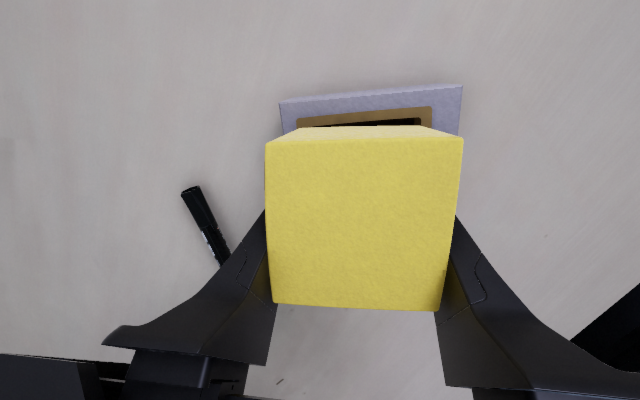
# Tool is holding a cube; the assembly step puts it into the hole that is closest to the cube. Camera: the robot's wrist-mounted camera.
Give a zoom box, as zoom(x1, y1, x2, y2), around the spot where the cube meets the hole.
zoom(210, 90, 450, 330)
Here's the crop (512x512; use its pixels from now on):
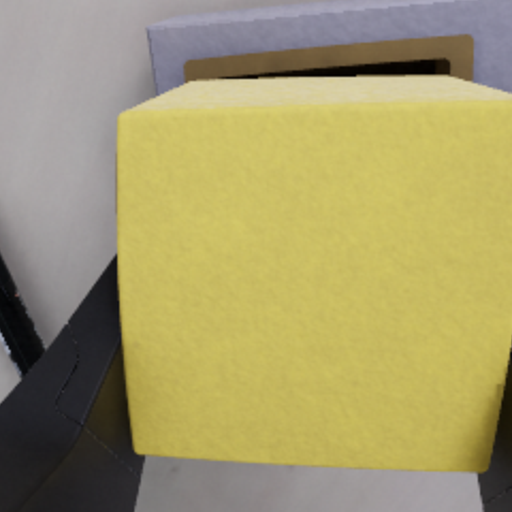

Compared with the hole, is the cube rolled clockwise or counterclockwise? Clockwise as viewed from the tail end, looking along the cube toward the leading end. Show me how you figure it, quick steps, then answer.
Across its leading end, its midline runs from (189, 202) to (442, 204)
Matched to the hole, that would run from (190, 209) to (443, 197)
So it's rolled about 3° clockwise
Answer: Clockwise

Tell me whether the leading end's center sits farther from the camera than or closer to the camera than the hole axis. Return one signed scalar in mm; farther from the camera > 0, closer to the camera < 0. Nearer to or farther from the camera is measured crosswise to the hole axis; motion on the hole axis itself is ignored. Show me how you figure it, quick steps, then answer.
Leading end at (312, 203), hole at (326, 183)
Gap along the axis ≈ 16.7 mm
Pushed straight in, it lands at (311, 181)
Its miss has a component of 3.2 px closer to the camera
Scale that way ≈ 3.45 px/mm
Offset = 3.2 / 3.45 = 0.9 mm
Answer: -0.9

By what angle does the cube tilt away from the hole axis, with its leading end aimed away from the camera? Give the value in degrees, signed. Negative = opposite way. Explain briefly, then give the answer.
If it were straight, the cube would be seen about 21° from end-on
It's seen about 16° from end-on
Its tail end leans 21 - 16 = 5° closer to the camera, so its leading end points farther from the camera
Answer: 5

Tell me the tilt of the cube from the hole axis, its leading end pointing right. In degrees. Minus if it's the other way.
0

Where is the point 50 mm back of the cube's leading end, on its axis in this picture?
(312, 286)

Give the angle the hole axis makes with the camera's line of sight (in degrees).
19 degrees

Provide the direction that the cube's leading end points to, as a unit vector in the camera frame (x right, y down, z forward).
[0.13, -0.33, 0.94]

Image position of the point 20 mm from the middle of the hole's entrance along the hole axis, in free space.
(329, 211)

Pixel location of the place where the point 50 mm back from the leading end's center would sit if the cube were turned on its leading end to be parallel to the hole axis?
(315, 309)

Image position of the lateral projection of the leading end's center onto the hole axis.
(328, 206)

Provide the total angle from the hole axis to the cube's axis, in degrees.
5 degrees
